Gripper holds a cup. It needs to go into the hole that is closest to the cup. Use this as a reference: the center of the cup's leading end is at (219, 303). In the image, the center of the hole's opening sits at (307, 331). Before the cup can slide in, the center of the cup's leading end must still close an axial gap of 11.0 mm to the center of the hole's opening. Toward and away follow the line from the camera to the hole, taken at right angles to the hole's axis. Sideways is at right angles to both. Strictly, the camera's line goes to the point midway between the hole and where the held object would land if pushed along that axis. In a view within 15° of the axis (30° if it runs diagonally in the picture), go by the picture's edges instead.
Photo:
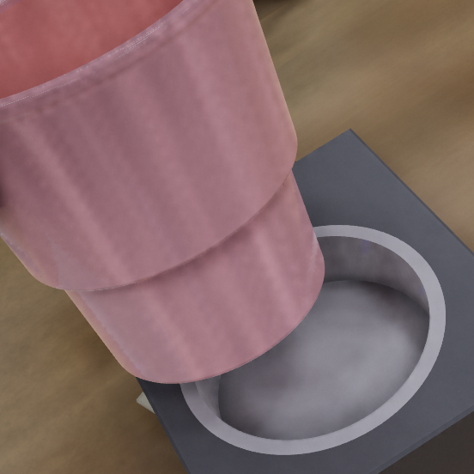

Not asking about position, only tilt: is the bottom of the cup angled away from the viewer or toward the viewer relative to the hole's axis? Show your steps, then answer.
If it were straight, the cup would be seen about 44° from end-on
It's seen about 57° from end-on
Its back end leans 57 - 44 = 13° away from the viewer, so its bottom points toward the viewer
Final answer: toward
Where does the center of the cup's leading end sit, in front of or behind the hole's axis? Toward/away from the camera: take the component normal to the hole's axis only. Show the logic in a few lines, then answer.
Bottom at (219, 303), hole at (307, 331)
Gap along the axis ≈ 11.0 mm
Pushed straight in, it lands at (237, 334)
Its miss has a component of 30.6 px away from the viewer
Scale that way ≈ 3.59 px/mm
Offset = 30.6 / 3.59 = 8.5 mm
Final answer: behind
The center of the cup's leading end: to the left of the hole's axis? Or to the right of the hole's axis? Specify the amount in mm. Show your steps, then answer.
Bottom at (219, 303), hole at (307, 331)
Gap along the axis ≈ 11.0 mm
Pushed straight in, it lands at (237, 334)
Its miss has a component of 62.8 px to the left
Scale that way ≈ 4.74 px/mm
Offset = 62.8 / 4.74 = 13.2 mm
Final answer: left, 13.2 mm
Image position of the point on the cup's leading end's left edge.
(116, 357)
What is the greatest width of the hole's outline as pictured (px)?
248 px
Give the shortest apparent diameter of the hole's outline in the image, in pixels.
190 px
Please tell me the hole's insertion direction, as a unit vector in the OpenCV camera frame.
[0.29, 0.58, 0.76]
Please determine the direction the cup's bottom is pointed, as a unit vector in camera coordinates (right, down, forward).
[0.35, 0.73, 0.59]
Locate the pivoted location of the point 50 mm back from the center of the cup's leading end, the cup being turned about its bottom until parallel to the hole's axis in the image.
(113, 126)
